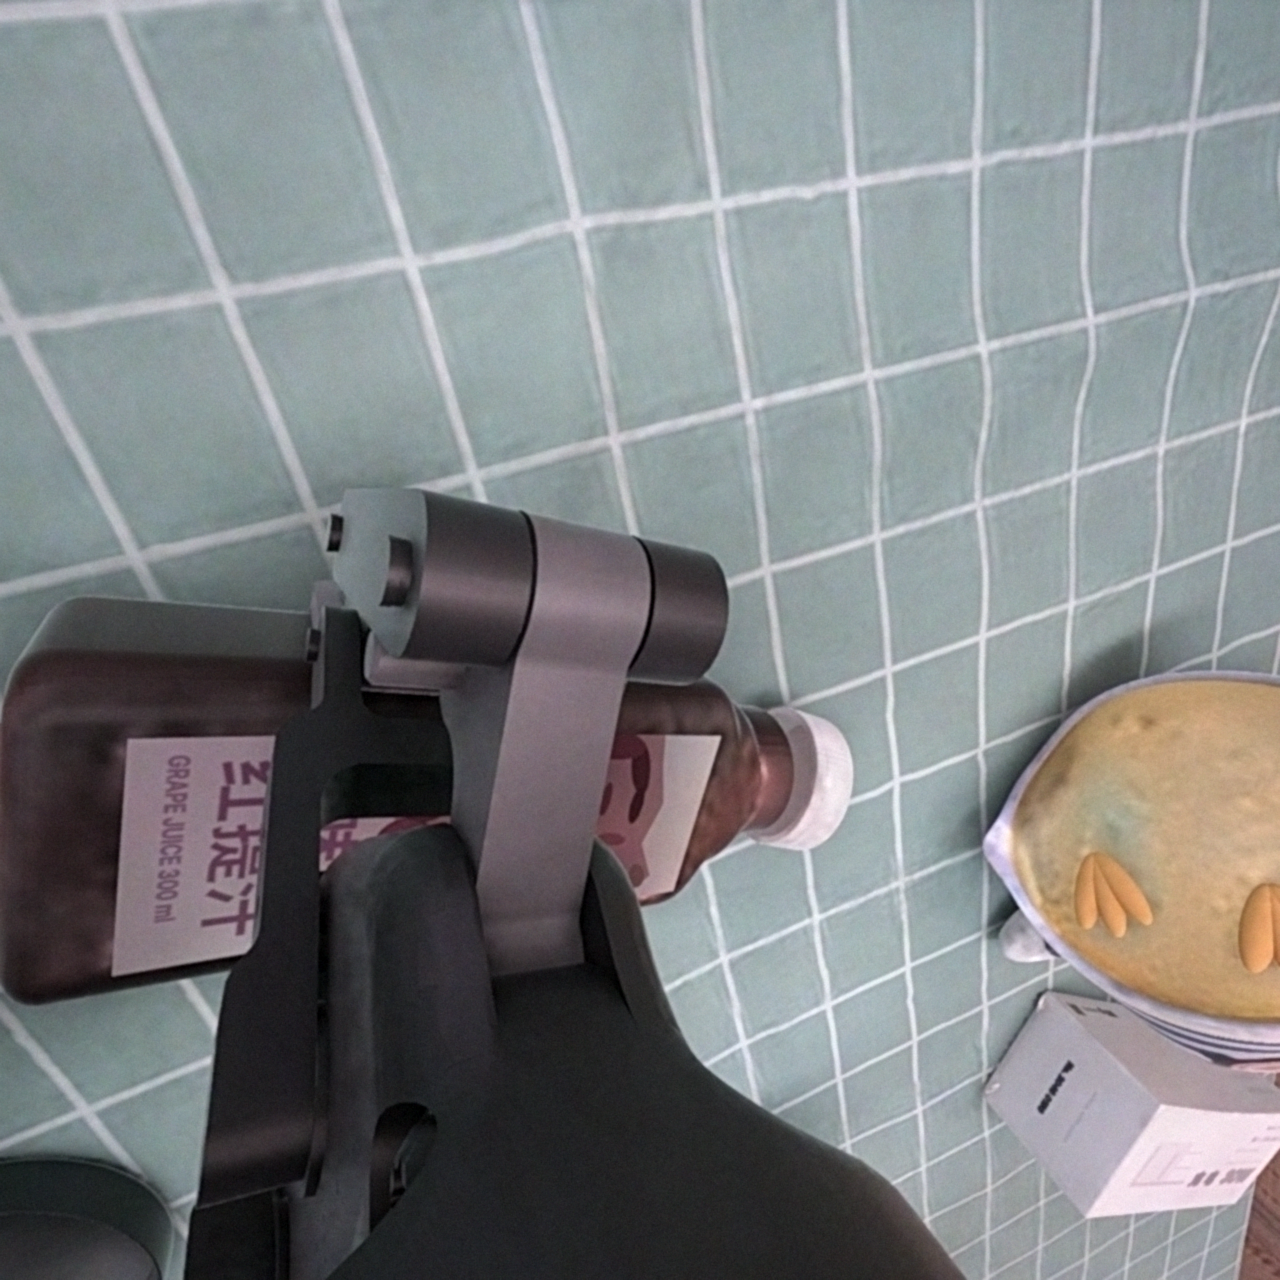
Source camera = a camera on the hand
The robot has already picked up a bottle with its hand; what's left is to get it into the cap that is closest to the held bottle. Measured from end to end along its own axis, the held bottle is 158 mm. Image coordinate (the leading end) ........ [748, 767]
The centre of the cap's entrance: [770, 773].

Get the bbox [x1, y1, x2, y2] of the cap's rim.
[734, 713, 813, 837]
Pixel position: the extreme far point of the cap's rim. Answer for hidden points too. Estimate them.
[736, 764]
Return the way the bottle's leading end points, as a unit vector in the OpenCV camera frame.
[0.83, 0.08, 0.56]
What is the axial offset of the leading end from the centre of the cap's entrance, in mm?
8 mm
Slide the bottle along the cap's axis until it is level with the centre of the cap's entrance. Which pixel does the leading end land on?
[771, 773]
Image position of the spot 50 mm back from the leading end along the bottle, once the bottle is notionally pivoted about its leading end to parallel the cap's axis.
[594, 727]
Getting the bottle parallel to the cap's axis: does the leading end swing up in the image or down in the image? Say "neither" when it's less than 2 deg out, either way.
Down
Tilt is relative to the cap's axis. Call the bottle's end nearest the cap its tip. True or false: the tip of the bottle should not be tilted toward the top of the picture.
True
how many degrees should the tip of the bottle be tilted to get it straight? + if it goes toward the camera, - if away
+9.6°
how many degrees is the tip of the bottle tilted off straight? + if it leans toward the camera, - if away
-9.6°
